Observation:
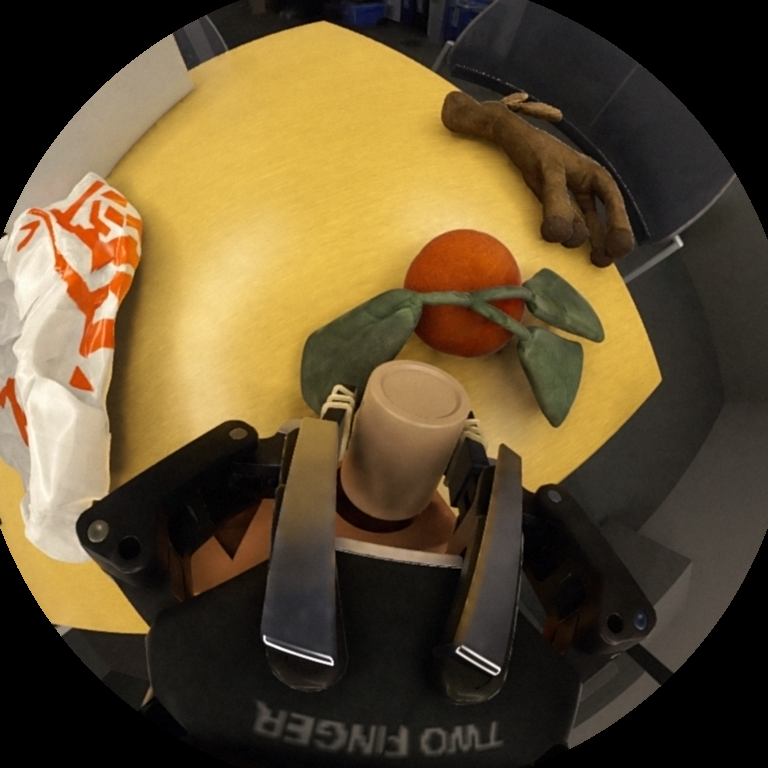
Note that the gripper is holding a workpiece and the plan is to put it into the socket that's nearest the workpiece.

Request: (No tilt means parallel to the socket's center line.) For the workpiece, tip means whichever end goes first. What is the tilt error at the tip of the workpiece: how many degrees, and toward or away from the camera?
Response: 9.3° away from the camera
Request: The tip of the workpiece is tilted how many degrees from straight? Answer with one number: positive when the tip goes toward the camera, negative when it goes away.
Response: -9.3°
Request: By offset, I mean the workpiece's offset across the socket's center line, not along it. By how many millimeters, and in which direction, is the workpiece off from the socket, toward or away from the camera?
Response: 5 mm away from the camera
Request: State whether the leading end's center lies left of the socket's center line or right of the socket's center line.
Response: right
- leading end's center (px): [388, 477]
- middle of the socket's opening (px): [376, 492]
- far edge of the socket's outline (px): [386, 462]
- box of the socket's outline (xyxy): [327, 459, 422, 533]
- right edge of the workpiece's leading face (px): [434, 491]
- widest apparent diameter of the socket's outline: 97 px
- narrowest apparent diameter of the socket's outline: 71 px
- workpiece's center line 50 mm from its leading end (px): [418, 396]
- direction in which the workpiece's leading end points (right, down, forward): [-0.20, 0.79, 0.59]
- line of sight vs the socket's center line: 41.8°
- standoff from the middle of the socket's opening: 8 mm
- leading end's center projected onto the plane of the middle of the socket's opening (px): [385, 487]
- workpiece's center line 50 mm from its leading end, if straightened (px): [419, 385]
